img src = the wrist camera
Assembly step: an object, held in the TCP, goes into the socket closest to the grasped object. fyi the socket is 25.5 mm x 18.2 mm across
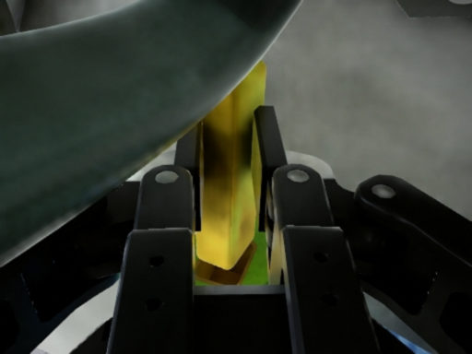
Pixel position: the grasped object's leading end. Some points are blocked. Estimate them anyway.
x=225, y=249

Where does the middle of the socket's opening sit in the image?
x=225, y=259

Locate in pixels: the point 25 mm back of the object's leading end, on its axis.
x=227, y=197

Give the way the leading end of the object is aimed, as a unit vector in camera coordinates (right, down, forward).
[-0.03, 0.83, 0.55]

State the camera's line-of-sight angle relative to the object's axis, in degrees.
47.0 degrees

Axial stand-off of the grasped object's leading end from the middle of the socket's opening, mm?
8.8 mm

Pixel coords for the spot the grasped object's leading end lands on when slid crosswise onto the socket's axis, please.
x=225, y=243

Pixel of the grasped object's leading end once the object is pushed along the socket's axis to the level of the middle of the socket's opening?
x=225, y=264

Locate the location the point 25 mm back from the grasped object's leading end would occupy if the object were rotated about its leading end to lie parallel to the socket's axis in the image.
x=227, y=198

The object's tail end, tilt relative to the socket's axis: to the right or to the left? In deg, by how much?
0.0 degrees

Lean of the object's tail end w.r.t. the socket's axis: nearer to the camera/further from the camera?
further

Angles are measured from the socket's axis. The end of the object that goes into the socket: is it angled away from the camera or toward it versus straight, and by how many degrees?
Toward the camera, 1.9°

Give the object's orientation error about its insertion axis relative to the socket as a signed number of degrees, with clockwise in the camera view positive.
7.5°

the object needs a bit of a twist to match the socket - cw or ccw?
ccw

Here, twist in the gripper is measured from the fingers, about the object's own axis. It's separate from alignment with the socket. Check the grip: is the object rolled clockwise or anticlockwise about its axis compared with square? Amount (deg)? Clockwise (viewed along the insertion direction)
clockwise, 28.8 degrees

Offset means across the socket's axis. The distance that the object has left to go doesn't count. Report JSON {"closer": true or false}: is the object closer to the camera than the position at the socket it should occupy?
{"closer": true}

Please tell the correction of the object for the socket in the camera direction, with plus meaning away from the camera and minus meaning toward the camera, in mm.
+3.0 mm

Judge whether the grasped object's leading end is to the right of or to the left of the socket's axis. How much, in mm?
right, 0.2 mm

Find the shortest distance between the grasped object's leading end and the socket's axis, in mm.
3.0 mm
